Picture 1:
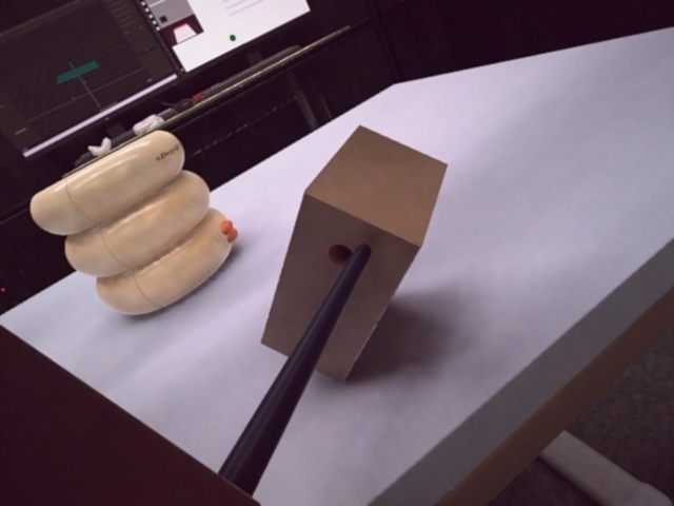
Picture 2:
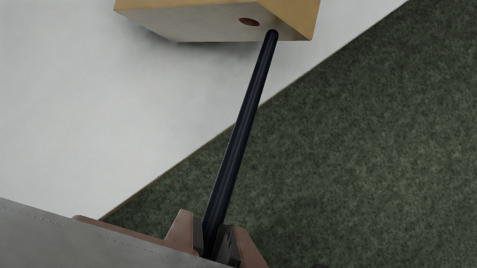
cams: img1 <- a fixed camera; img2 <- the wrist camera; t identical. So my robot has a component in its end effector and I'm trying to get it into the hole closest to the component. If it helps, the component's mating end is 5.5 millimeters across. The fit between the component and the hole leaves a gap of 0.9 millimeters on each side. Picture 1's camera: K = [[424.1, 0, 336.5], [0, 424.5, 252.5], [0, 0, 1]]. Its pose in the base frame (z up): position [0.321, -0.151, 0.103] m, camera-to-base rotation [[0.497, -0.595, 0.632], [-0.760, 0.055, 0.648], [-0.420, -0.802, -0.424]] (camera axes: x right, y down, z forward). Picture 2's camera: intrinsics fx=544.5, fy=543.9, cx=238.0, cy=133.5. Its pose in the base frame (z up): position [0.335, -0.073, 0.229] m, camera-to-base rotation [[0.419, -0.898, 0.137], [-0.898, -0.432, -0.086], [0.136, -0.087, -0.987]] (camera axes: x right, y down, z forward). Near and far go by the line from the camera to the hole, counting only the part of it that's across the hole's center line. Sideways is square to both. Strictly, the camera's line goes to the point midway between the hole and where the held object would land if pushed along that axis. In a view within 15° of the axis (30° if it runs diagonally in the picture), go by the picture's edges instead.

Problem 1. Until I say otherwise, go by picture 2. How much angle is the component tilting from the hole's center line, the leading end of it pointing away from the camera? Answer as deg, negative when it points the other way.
-2

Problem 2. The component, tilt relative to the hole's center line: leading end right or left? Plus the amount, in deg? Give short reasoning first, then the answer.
Leading end at [274, 29]
50 mm back along its center line: [228, 172]
If it were straight, that would be at [240, 175]
The difference has a component of 12.5 px left
At about 3.07 px/mm, that's 12.5 / 3.07 = 4.1 mm
Its rear end leans asin(4.1 / 50) = 5° that way, so its leading end points right
Answer: 5 deg right

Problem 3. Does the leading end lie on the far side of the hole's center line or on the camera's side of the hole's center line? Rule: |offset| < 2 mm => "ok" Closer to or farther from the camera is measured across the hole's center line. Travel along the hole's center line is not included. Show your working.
Picture 2: leading end at [274, 29], hole at [249, 22]
Picture 1: leading end at [365, 247], hole at [340, 255]
Let g be the gap along the axis, d the offset away from picture 2's camera, and s the offset to the right in picture 2
s ≈ 8.7 mm
In picture 2 it looks 0.6 mm out along the axis: 0.95 g + 0.31 d - 0.01 s = 0.6
In picture 1 it looks 4.7 mm across the axis (right is positive): 0.82 d + 0.57 s = 4.7
Solving: g = 0.8 mm, d = -0.3 mm
Answer: ok

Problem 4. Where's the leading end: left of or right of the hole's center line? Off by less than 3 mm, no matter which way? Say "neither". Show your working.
Leading end at [274, 29], hole at [249, 22]
Gap along the axis ≈ 0.8 mm
Pushed straight in, it lands at [274, 27]
Its miss has a component of 26.0 px right
Scale that way ≈ 2.98 px/mm
Offset = 26.0 / 2.98 = 8.7 mm
Answer: Right
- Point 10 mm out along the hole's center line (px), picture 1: [328, 277]
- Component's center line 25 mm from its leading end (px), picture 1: [328, 315]
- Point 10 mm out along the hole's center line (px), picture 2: [242, 50]
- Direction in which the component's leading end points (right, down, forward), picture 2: [0.30, -0.95, 0.09]
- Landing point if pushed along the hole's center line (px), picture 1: [366, 245]

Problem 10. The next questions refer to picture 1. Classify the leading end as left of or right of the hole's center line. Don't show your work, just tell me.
Right
